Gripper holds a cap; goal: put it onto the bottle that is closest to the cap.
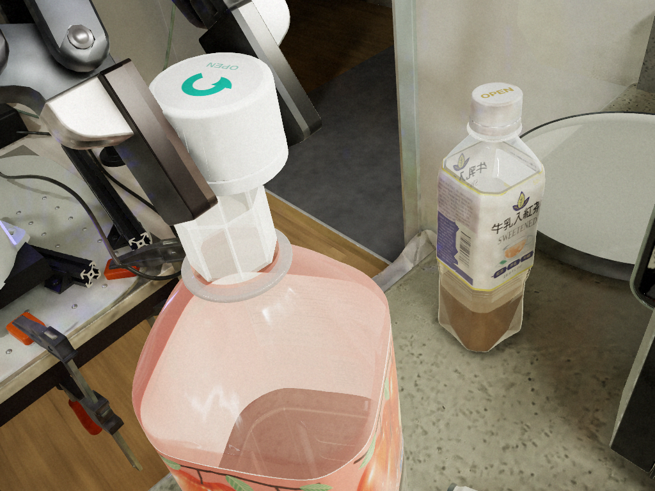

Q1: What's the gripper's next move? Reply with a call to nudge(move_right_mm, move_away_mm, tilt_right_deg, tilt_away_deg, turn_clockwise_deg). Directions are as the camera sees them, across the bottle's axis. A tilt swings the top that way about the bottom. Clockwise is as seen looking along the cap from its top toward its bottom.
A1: nudge(-6.3, -2.7, -1, 4, 0)

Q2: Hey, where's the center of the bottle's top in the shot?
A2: [216, 199]

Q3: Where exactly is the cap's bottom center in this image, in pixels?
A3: [229, 158]

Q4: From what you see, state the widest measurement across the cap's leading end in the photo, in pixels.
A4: 120 px

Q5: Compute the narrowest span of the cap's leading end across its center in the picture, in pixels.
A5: 69 px

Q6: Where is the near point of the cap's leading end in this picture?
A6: [240, 194]

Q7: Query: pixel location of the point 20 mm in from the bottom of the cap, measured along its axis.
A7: [211, 92]

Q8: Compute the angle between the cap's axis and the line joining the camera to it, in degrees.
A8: 54.8°

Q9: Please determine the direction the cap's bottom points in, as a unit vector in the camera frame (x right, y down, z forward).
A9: [0.09, 0.70, 0.71]

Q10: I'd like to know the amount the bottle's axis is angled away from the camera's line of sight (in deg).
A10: 55.2°

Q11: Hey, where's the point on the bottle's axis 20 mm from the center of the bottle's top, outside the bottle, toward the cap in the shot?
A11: [196, 135]

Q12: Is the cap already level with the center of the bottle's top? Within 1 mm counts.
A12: no

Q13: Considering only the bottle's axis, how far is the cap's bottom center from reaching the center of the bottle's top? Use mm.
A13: 9.6 mm

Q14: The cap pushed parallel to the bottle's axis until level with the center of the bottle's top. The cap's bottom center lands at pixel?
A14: [237, 187]

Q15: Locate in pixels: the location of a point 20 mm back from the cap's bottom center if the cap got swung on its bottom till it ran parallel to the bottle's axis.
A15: [209, 89]

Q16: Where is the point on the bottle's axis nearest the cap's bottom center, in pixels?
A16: [207, 170]

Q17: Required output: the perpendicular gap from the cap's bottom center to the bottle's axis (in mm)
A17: 6.9 mm
